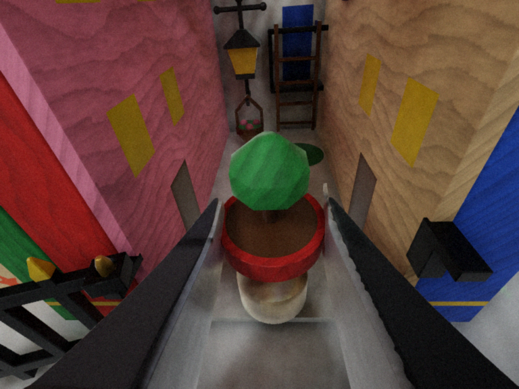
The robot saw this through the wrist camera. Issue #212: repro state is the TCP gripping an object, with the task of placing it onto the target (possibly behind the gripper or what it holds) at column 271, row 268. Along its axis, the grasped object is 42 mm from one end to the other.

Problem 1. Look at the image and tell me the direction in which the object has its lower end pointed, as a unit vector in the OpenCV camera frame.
[0.06, 0.72, 0.69]
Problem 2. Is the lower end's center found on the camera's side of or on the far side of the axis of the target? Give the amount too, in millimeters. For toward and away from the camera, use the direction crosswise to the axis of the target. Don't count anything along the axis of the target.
Far side, 1.7 mm
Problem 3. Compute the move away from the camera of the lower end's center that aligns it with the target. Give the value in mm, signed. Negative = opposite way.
-1.7
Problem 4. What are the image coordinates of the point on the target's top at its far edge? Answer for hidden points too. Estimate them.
(270, 241)
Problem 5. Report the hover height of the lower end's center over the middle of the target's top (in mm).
18.5 mm
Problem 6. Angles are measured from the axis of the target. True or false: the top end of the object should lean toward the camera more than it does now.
False
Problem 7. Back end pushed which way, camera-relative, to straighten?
Away from the camera.
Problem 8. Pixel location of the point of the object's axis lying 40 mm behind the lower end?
(267, 143)
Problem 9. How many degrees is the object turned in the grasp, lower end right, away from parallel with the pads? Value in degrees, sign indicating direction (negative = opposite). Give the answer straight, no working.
0
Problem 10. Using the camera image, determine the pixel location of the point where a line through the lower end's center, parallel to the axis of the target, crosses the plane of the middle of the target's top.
(273, 265)
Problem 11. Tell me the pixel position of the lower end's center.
(271, 235)
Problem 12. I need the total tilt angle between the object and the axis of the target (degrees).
6 degrees
